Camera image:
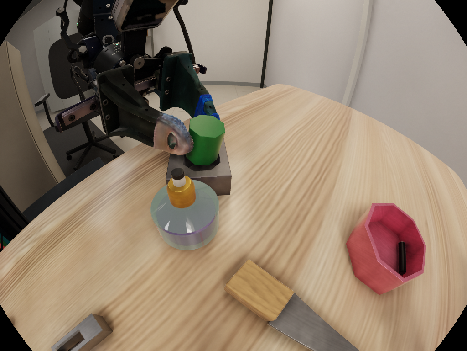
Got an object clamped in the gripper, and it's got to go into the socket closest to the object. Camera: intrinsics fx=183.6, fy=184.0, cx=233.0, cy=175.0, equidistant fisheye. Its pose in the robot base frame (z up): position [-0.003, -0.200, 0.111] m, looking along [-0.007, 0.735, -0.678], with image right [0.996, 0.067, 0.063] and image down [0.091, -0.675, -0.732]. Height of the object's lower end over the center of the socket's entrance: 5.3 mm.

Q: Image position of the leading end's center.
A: (201, 153)
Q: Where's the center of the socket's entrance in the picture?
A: (201, 158)
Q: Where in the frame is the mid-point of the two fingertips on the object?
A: (211, 144)
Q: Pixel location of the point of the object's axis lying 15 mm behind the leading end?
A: (204, 139)
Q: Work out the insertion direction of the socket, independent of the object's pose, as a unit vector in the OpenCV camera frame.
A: [-0.06, 0.73, 0.68]
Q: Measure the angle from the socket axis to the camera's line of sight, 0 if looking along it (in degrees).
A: 52.4°
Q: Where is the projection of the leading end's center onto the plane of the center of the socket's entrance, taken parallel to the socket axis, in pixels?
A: (201, 158)
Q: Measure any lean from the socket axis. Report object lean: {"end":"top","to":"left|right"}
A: {"end":"top","to":"right"}
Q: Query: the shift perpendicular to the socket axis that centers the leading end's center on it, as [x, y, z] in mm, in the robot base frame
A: [0.0, 0.2, 0.0]
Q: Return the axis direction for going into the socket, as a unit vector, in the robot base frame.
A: [0.00, 0.00, -1.00]
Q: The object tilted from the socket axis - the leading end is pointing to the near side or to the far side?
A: Far side
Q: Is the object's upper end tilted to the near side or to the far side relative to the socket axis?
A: Near side
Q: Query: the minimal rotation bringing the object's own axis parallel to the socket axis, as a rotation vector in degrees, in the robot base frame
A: [-8, -13, 0]
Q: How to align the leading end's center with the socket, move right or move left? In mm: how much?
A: Right, 0.1 mm
